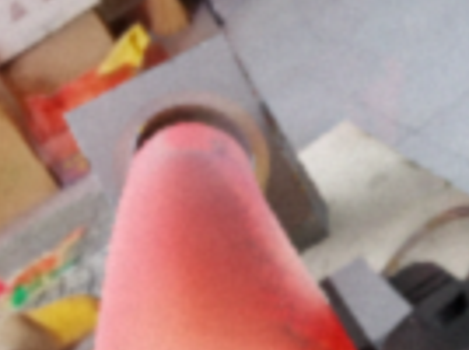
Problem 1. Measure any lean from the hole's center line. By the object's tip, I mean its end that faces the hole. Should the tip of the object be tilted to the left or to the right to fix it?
The tip should be tilted to the right.
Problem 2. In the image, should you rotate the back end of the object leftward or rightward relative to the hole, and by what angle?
Leftward, 3.8°
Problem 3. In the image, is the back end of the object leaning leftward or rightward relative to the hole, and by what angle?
Rightward, 3.8°
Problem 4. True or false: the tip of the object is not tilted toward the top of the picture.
False
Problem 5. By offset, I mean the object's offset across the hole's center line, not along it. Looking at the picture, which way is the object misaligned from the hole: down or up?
Down
